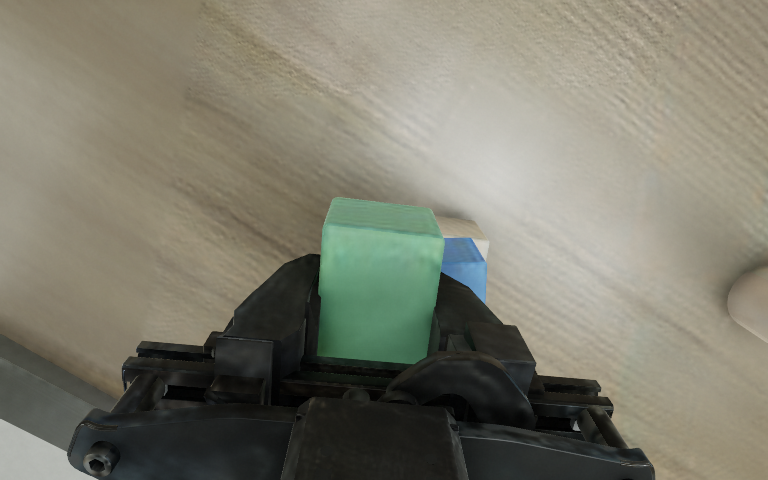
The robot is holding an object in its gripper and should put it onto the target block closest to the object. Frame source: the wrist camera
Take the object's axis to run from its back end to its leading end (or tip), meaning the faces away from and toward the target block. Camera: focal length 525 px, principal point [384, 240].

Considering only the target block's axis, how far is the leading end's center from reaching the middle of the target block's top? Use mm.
5.6 mm

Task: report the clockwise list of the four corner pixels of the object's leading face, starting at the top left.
[332, 195], [433, 205], [409, 380], [318, 372]

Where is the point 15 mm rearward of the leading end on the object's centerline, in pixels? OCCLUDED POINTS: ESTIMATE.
[372, 314]

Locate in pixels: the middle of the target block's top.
[442, 347]

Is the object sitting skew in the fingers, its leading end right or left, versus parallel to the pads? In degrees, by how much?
0°

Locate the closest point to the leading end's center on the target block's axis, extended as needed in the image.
[444, 355]

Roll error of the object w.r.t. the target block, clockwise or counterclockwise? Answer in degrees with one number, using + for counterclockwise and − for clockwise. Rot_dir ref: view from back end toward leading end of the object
-8

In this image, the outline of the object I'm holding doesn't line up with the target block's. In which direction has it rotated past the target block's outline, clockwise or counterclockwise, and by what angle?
Clockwise, 8°.

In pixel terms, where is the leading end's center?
[373, 293]

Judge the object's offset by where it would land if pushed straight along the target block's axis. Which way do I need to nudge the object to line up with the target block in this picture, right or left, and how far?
Right, 19.4 mm

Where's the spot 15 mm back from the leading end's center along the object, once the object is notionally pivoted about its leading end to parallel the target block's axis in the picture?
[372, 314]

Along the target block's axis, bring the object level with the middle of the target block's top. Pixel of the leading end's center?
[373, 286]

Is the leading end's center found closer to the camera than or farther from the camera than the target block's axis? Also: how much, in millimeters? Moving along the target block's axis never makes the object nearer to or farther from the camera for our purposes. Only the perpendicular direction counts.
23.9 mm closer

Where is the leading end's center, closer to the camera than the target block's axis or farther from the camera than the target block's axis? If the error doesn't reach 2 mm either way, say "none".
closer

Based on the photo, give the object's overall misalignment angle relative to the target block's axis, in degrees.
1
